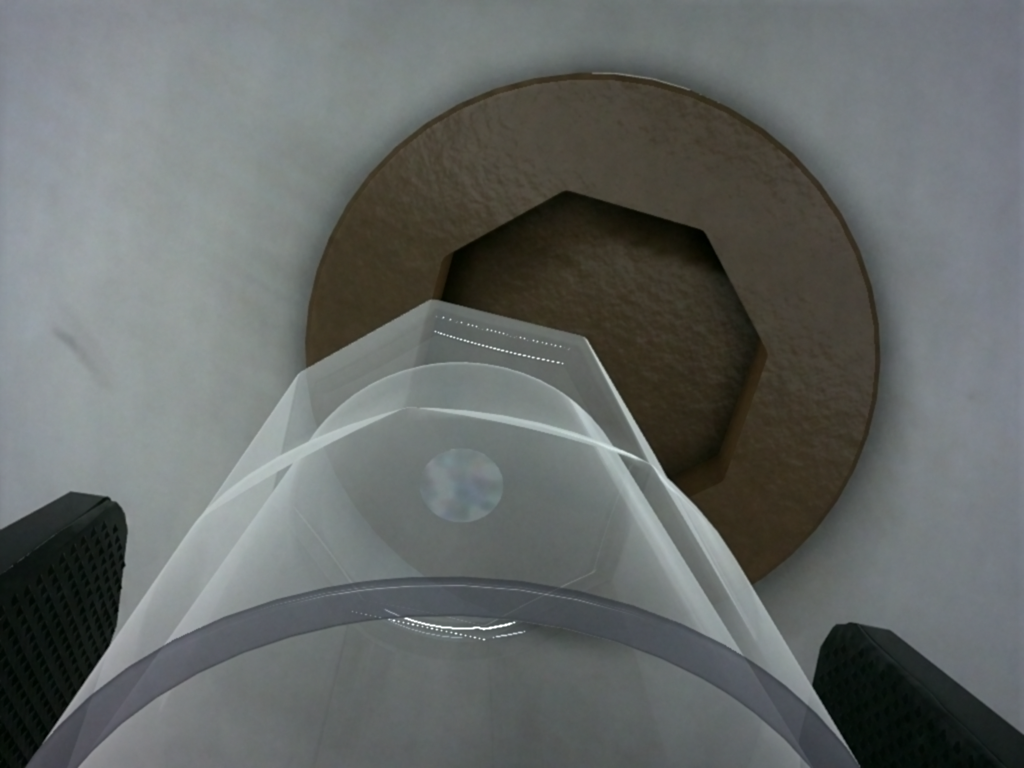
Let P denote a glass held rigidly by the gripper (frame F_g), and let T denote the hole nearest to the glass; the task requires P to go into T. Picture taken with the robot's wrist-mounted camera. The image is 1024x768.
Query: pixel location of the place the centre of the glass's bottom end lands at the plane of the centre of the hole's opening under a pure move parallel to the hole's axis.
(488, 418)
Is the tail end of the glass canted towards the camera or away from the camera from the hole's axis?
away
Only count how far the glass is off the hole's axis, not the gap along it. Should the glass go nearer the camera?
Yes
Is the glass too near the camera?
No
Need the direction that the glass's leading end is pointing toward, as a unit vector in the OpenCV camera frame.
[-0.03, -0.39, 0.92]
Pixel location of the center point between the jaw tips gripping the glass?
(458, 701)
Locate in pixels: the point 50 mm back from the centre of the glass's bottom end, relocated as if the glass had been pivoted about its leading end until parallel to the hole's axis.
(377, 676)
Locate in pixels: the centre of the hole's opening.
(585, 370)
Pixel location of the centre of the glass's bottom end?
(461, 480)
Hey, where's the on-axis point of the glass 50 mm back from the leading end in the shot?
(454, 745)
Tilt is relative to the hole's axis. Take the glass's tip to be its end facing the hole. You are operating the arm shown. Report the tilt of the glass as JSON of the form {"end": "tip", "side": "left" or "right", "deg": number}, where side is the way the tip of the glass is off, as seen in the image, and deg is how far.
{"end": "tip", "side": "left", "deg": 9.5}
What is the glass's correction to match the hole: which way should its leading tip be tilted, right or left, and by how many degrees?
Right, 9.5 degrees
